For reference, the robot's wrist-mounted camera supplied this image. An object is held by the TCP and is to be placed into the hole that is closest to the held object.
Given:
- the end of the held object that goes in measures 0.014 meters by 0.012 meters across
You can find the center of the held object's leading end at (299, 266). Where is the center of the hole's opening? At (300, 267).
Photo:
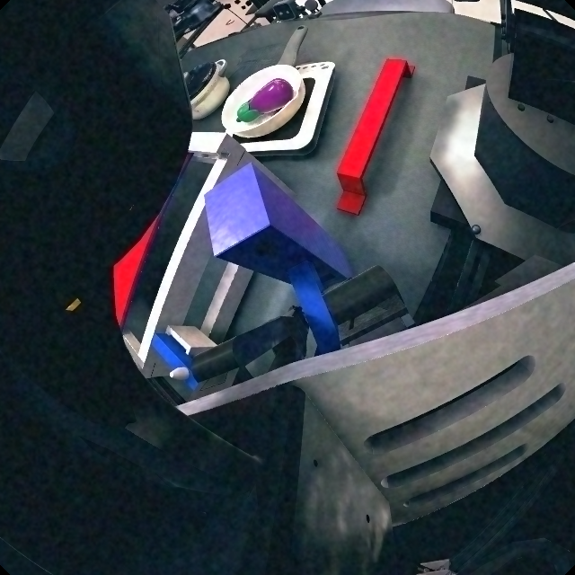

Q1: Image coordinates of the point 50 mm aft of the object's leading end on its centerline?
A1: (332, 343)

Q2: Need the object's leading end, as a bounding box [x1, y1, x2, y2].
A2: [286, 260, 312, 271]

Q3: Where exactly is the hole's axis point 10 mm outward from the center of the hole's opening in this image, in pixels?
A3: (305, 281)

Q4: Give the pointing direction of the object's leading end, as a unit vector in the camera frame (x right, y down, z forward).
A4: [-0.38, -0.91, 0.16]

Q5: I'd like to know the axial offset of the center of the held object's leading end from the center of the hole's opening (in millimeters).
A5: 3 mm

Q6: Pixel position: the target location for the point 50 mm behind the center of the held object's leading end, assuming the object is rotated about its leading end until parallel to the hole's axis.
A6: (325, 346)

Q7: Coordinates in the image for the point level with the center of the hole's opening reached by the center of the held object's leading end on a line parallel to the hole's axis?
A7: (298, 261)

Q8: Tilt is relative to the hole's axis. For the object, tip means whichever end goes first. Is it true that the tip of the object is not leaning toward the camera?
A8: No

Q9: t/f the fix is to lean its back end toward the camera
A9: true

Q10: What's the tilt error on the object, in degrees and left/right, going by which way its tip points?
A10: 5° left

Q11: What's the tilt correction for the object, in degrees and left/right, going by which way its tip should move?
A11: 5° right

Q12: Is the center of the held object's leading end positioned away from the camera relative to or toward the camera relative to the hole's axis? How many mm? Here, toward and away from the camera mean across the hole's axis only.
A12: Toward, 10 mm

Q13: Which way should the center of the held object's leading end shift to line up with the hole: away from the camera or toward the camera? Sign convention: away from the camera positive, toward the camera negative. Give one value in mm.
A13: 10

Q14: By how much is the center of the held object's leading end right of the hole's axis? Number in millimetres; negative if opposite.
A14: 0

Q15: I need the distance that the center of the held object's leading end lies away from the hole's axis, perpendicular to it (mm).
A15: 10 mm
